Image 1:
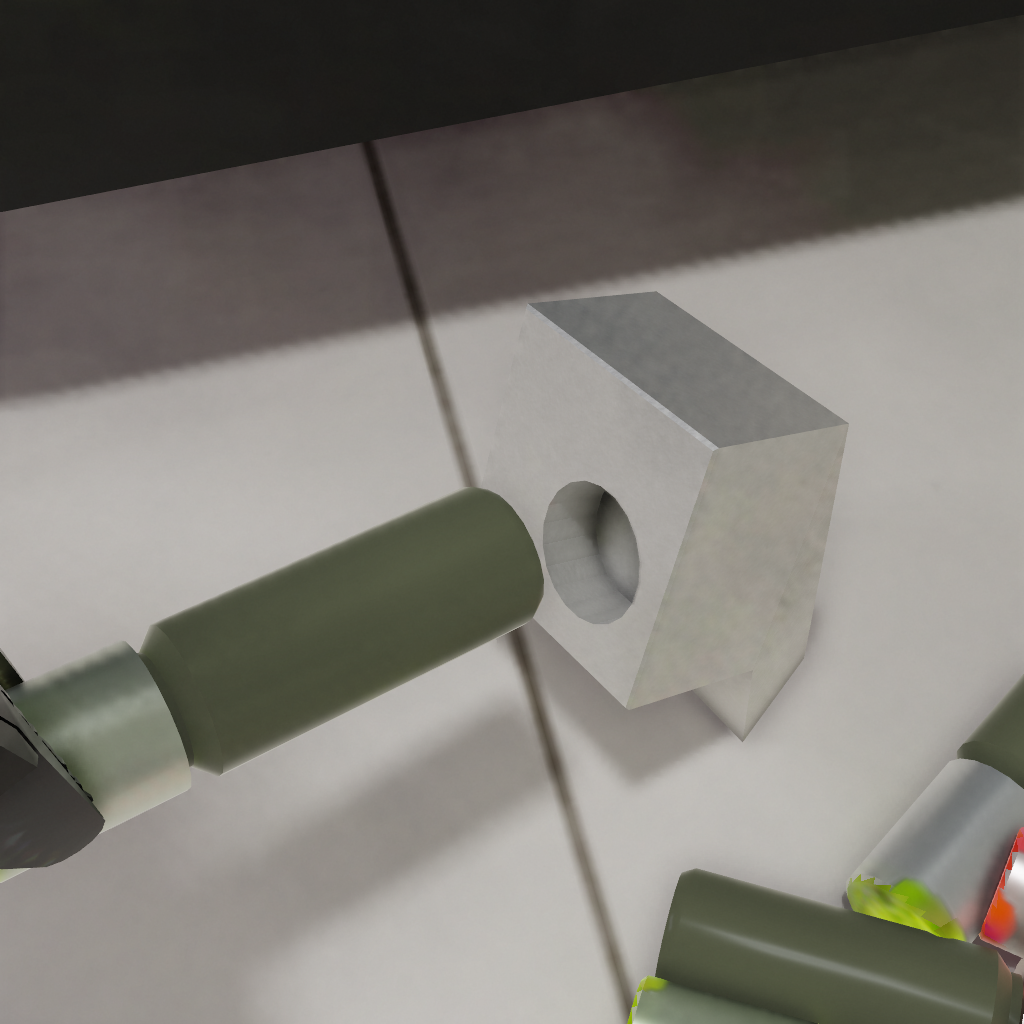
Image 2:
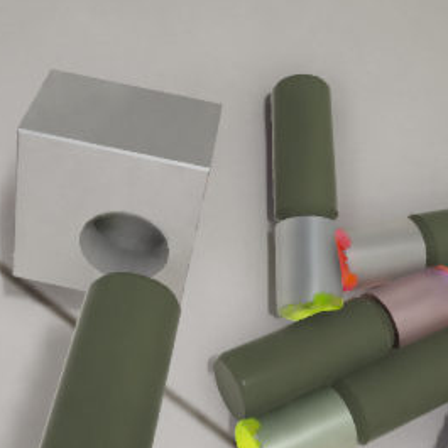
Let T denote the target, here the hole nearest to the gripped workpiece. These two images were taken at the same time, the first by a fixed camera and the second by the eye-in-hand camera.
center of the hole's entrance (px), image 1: (589, 553)
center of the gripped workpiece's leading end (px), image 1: (505, 550)
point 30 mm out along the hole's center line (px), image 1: (424, 591)
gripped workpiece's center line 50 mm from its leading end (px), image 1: (159, 712)
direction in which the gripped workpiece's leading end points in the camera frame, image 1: [0.82, -0.37, 0.43]
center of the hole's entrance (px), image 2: (123, 247)
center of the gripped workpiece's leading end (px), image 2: (135, 294)
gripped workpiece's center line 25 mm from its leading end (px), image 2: (105, 412)
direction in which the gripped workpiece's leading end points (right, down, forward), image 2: [0.19, -0.76, 0.63]
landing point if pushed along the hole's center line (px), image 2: (154, 222)
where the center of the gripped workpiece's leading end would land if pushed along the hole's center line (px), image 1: (632, 522)
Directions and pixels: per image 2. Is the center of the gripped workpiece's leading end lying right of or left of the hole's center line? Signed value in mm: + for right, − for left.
5.4
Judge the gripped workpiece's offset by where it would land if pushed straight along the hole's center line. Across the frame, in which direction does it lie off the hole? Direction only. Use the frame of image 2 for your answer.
right
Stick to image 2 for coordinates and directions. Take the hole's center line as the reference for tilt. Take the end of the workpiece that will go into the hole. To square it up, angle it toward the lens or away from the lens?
Away from the lens
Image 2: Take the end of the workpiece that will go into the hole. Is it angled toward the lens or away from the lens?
Toward the lens
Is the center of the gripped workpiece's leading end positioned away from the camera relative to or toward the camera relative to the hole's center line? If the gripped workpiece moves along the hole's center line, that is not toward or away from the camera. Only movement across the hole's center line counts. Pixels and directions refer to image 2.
toward
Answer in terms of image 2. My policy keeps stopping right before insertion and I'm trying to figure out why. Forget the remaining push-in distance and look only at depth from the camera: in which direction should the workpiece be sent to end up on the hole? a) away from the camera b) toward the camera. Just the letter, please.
a
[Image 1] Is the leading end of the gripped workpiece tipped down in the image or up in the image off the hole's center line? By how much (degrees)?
up, 11 degrees
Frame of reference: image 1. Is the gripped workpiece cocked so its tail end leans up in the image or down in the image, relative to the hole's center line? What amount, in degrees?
down, 11 degrees
